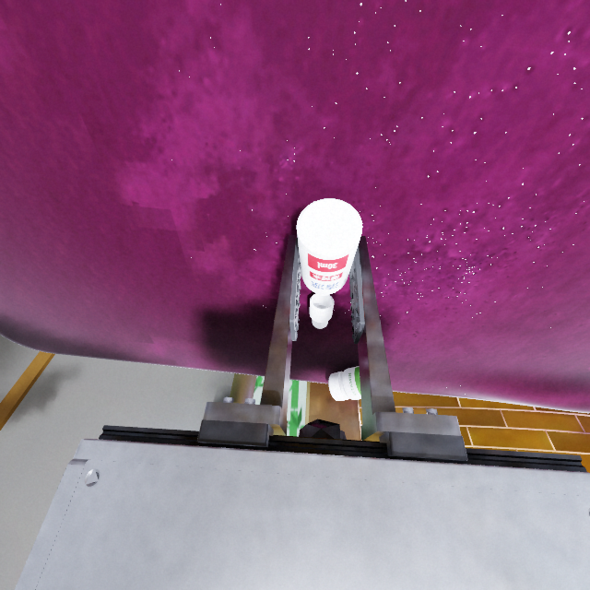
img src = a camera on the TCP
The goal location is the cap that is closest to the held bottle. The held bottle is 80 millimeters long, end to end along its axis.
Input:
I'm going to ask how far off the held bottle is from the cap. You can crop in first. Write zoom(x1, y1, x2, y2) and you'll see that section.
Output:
zoom(240, 190, 390, 340)
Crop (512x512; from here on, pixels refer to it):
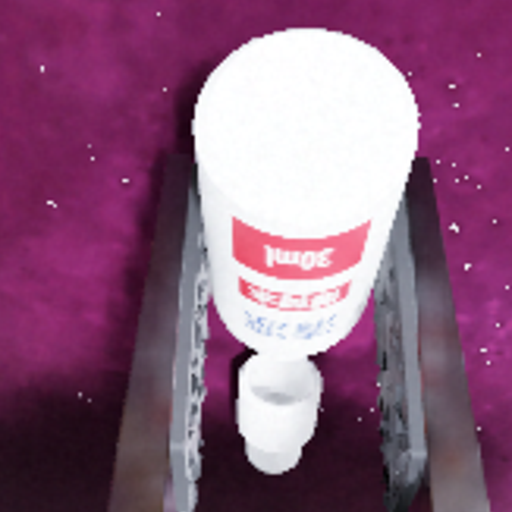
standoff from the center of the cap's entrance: 19.8 mm

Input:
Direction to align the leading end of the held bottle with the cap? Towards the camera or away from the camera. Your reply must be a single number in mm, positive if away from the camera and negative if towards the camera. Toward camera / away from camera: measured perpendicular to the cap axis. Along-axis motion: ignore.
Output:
3.4
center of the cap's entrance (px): (280, 378)
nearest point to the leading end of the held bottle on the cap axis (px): (286, 317)
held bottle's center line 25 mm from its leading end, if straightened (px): (293, 237)

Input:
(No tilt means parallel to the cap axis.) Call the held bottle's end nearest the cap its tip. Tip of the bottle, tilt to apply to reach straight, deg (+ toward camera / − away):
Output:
24°

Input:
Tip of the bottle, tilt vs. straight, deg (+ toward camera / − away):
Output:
-24°
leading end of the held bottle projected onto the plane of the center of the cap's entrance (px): (279, 390)
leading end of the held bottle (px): (284, 329)
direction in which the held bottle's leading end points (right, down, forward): [0.06, 0.31, 0.95]
